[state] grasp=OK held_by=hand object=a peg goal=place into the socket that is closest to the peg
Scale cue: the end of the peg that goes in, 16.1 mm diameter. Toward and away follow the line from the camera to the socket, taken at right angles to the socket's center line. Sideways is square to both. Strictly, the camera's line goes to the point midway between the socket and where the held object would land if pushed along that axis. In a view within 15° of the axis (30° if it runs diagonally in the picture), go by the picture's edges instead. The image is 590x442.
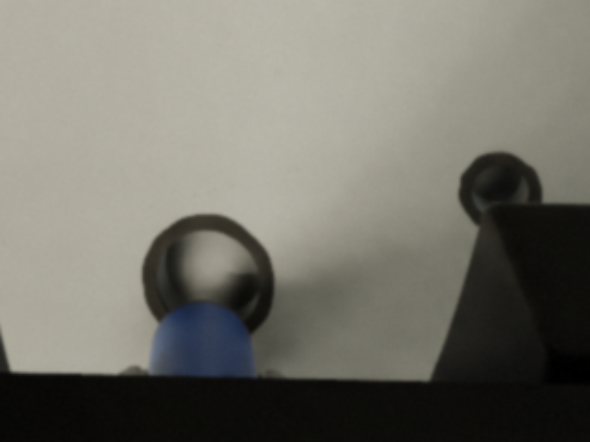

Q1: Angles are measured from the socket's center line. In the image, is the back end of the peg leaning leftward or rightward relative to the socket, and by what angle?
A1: Rightward, 6°

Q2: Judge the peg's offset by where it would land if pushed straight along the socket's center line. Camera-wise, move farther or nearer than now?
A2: Nearer

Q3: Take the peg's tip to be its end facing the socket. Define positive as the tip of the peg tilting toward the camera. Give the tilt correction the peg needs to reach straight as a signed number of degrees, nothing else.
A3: 10
